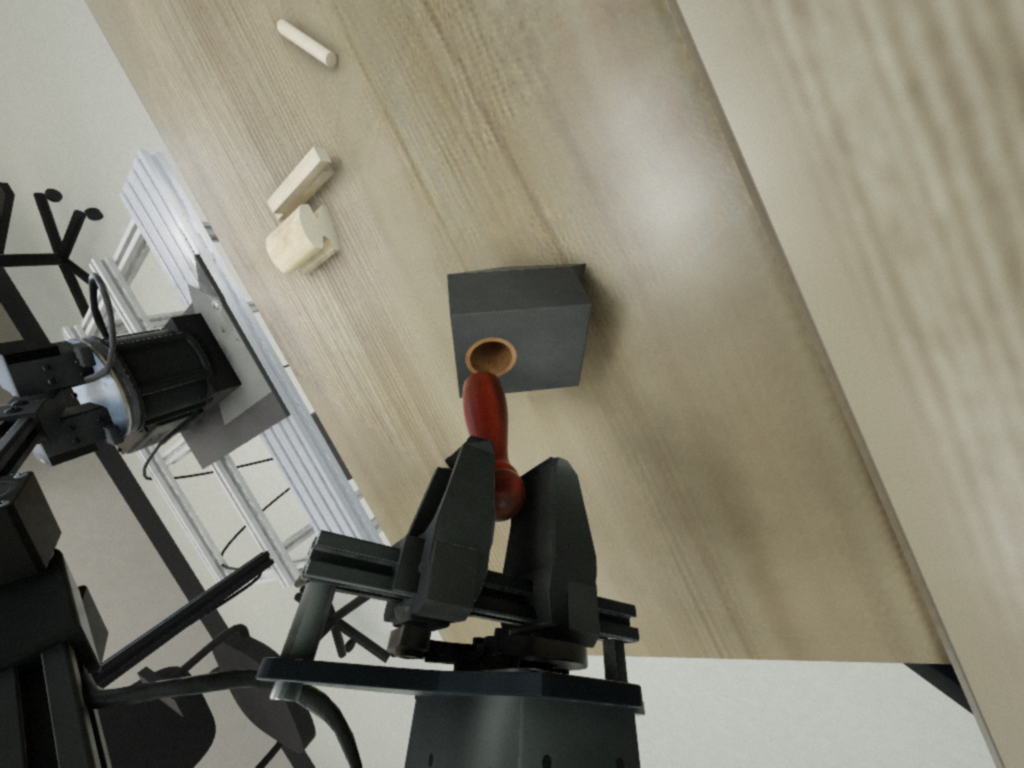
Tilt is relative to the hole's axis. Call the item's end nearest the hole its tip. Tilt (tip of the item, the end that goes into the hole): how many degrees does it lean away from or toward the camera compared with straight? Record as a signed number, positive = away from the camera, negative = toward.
9°
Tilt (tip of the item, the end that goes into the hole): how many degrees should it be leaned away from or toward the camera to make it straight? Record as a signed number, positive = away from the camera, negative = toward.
-9°
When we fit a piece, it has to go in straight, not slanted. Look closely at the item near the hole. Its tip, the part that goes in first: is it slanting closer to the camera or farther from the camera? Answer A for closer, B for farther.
B
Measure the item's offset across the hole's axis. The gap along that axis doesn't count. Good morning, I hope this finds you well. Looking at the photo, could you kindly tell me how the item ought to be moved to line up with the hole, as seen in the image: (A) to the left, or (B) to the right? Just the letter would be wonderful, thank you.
B
